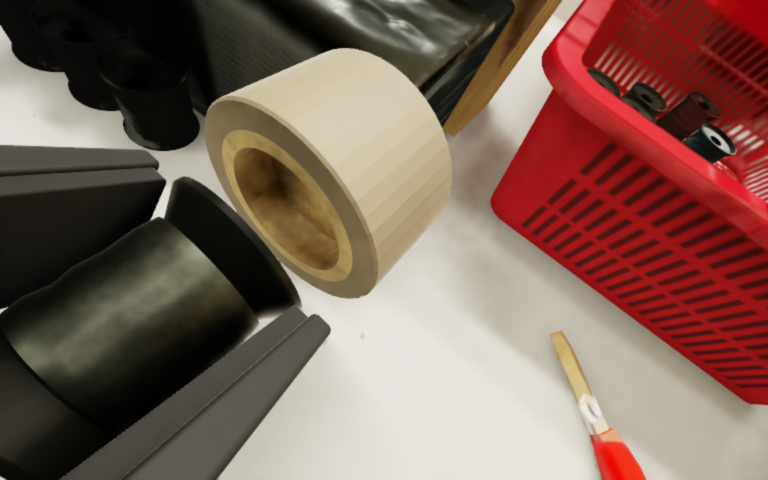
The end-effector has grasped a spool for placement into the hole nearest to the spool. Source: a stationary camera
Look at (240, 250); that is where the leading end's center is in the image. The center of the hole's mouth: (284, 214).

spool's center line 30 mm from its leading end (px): (61, 387)
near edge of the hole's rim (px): (312, 193)
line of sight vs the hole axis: 67 degrees
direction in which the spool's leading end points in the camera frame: [0.61, -0.61, 0.50]
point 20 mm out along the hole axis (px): (204, 273)
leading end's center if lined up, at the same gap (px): (231, 254)
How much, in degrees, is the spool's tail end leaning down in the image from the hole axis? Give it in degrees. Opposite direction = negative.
1
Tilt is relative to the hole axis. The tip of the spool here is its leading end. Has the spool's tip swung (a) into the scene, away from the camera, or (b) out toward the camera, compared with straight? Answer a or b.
b
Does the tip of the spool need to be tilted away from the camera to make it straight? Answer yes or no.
yes
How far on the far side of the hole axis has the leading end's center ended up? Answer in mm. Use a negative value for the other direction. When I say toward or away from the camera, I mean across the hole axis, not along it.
-7
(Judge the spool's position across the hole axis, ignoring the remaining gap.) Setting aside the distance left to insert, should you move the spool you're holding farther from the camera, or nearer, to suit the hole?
Farther
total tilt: 3 degrees
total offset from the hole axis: 7 mm
